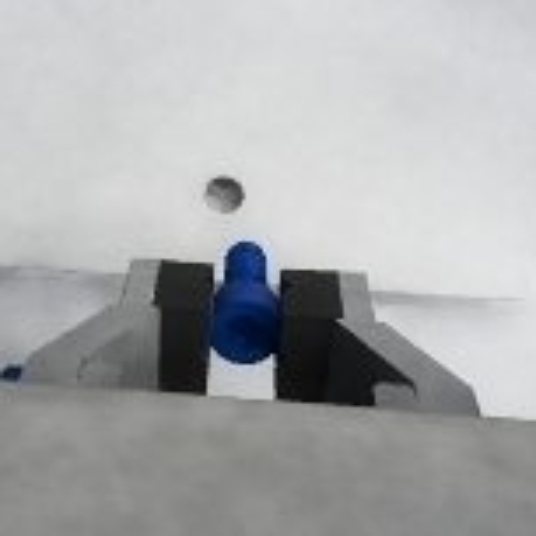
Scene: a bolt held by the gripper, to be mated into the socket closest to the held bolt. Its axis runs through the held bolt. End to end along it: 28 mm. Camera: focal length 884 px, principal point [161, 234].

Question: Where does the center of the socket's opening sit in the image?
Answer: [223, 195]
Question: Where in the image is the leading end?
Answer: [246, 259]
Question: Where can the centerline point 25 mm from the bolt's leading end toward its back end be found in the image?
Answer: [244, 324]
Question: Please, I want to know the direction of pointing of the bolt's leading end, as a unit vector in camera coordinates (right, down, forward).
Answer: [0.10, -0.41, 0.91]
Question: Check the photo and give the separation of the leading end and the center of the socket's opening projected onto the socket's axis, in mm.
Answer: 29.6 mm
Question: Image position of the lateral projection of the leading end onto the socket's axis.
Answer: [217, 259]
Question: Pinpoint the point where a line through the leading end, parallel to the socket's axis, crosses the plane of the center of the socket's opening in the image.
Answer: [248, 195]
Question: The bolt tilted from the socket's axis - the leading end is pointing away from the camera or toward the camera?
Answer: away
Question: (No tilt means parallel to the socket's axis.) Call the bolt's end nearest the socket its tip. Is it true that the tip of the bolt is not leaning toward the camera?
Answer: Yes
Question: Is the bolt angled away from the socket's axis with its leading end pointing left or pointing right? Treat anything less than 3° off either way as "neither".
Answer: neither
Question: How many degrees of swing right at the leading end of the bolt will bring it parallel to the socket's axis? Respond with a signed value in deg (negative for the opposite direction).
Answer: 0
